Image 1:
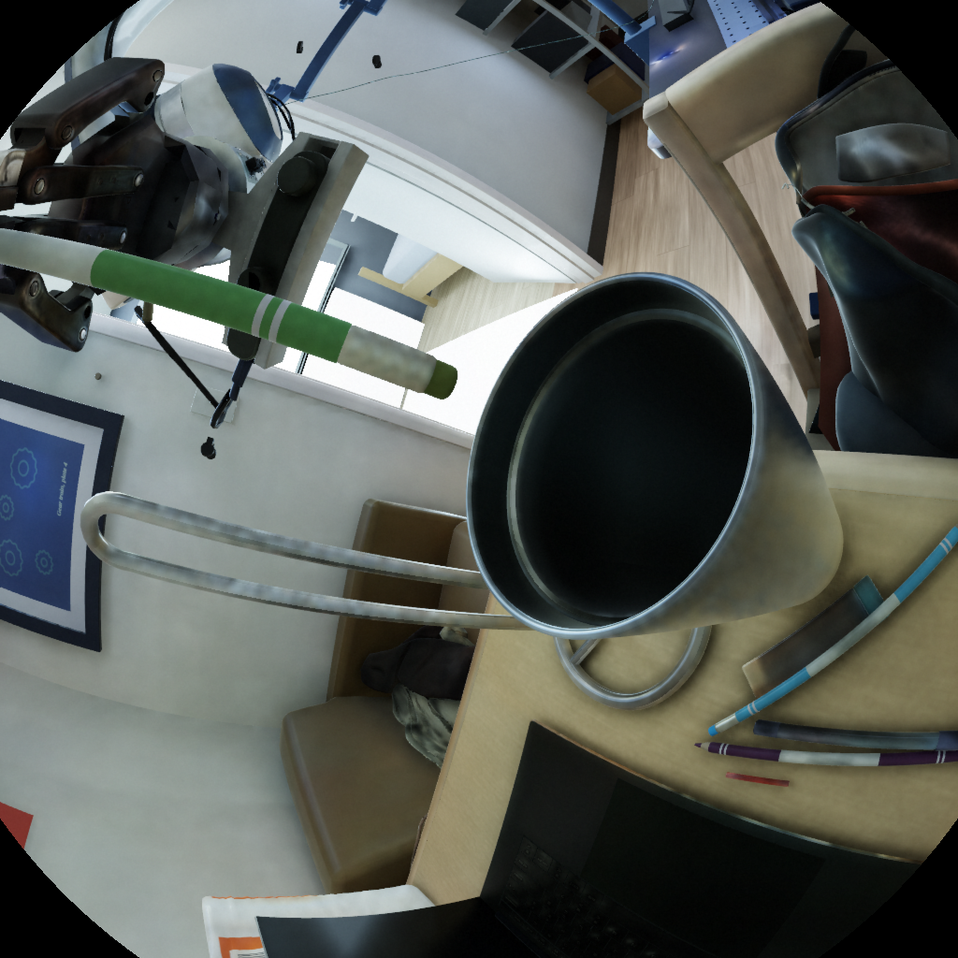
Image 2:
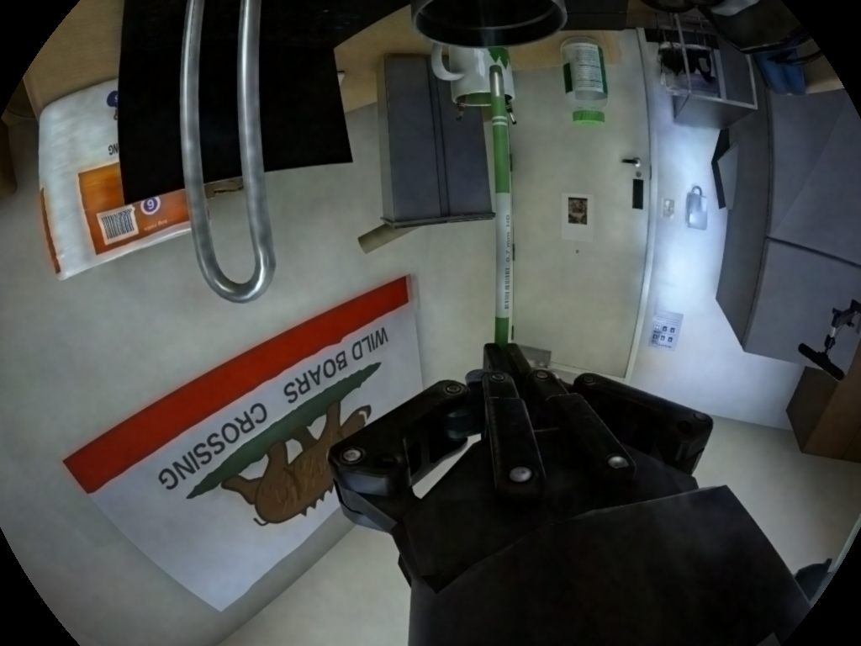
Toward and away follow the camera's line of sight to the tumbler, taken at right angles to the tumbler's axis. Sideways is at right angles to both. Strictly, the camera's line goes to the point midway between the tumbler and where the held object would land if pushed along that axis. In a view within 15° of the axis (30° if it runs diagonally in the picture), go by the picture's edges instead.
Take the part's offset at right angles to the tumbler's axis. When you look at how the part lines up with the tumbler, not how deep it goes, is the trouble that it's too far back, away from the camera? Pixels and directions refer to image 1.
Yes
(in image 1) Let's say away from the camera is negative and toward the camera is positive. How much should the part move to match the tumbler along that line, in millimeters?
+1.5 mm
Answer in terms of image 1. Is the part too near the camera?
No
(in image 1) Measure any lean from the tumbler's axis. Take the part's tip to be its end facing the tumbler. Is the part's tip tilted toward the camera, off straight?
Yes.
